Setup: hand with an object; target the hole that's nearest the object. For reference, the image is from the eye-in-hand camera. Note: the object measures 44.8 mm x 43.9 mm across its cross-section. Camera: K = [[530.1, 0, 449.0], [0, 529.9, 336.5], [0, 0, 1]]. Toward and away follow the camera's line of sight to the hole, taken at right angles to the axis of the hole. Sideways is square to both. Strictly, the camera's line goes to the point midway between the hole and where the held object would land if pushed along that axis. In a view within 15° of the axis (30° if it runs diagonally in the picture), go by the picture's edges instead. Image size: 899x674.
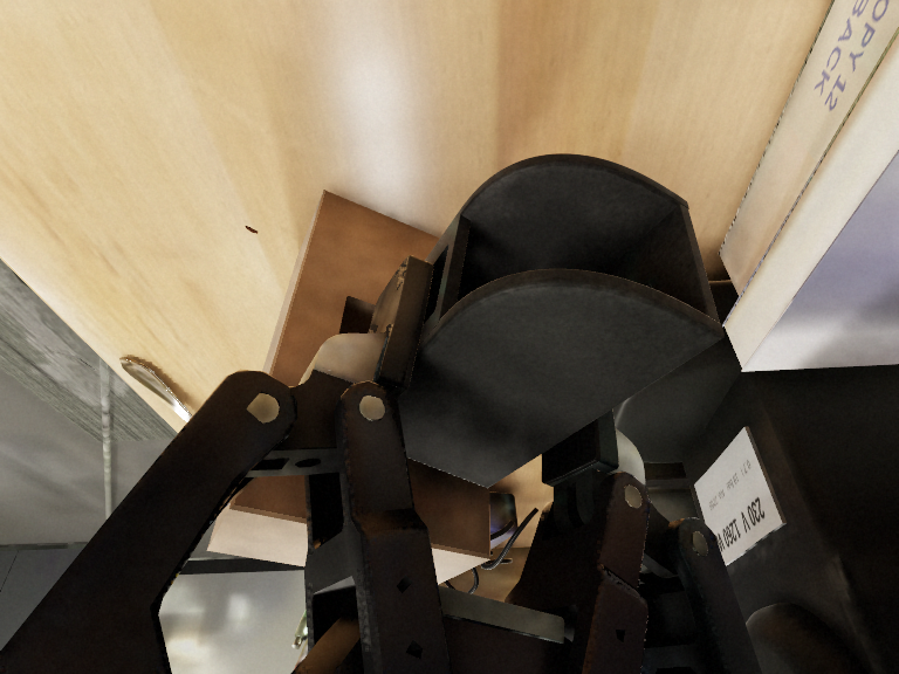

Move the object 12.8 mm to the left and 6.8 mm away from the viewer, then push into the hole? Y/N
No. Roll the object 7° anticlockwise, as seen from its rear end. Then make that move, and slide it straight in.

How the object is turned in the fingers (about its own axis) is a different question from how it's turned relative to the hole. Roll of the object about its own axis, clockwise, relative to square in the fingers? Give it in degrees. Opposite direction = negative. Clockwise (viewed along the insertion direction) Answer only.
4

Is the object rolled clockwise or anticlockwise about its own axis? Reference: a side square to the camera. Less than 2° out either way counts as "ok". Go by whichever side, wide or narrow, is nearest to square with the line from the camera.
anticlockwise

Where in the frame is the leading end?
(433, 398)

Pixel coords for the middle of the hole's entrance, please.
(403, 372)

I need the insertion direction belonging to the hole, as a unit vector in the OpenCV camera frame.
[-0.46, 0.54, 0.70]

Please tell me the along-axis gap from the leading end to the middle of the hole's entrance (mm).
8.3 mm

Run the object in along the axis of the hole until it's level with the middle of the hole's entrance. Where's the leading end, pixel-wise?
(422, 410)

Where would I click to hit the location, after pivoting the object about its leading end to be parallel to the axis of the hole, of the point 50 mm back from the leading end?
(525, 303)
